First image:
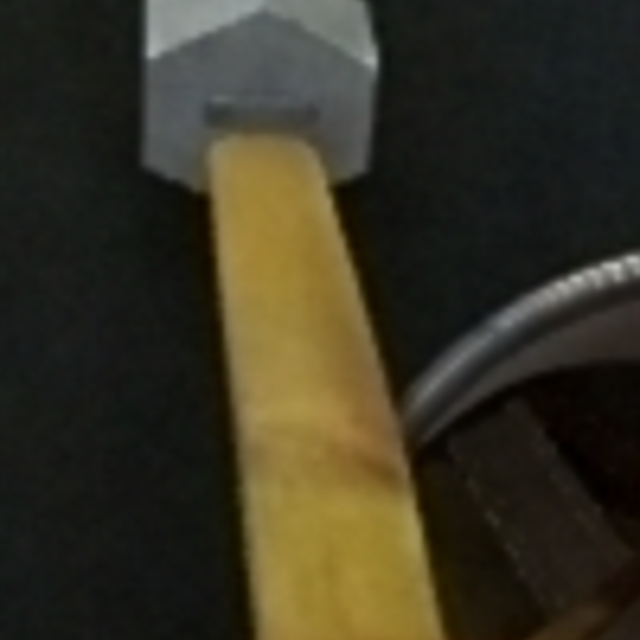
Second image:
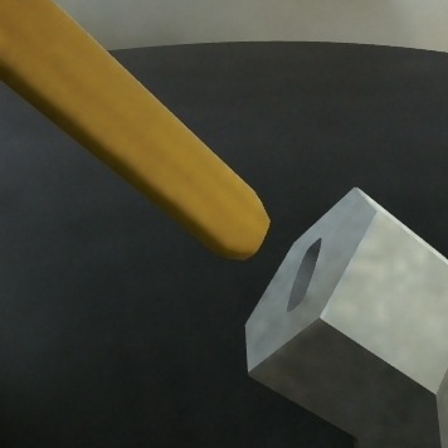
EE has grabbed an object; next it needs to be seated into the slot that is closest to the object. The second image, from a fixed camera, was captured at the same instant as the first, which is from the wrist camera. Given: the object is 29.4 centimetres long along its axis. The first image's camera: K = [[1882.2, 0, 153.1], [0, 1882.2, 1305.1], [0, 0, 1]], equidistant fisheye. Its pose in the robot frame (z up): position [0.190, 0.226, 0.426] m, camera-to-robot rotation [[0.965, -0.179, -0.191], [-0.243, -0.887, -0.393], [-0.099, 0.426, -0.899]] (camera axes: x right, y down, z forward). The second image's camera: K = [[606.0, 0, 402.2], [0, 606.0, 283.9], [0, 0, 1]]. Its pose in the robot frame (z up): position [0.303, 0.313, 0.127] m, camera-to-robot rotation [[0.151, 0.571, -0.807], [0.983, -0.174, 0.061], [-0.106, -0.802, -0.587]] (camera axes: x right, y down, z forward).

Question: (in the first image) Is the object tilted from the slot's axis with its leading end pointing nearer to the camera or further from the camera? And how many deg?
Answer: further, 8°
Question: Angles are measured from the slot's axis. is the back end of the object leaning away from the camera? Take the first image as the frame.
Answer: no
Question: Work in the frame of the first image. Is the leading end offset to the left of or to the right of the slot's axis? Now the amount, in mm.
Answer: left, 0.2 mm
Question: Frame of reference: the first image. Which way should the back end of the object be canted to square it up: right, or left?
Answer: It should be canted left.
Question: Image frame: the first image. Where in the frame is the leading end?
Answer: (260, 146)
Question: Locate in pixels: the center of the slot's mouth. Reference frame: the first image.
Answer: (258, 115)
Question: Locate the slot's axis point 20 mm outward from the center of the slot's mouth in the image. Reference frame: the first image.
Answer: (263, 166)
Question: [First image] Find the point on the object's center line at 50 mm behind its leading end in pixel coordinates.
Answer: (279, 258)
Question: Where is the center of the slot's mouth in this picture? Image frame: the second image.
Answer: (304, 273)
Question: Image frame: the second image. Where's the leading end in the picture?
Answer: (257, 239)
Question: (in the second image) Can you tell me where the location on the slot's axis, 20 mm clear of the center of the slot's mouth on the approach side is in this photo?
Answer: (227, 220)
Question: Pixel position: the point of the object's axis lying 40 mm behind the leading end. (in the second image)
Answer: (88, 97)
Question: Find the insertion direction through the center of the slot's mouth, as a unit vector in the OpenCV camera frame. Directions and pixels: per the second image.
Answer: [0.73, 0.54, 0.41]
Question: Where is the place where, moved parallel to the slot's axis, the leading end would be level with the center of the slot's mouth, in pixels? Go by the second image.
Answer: (305, 272)
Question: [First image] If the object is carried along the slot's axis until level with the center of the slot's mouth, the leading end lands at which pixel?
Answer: (257, 114)
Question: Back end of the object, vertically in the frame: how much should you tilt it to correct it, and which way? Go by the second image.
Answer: 5°, down
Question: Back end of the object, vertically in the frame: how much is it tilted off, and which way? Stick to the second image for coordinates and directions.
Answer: 5°, up
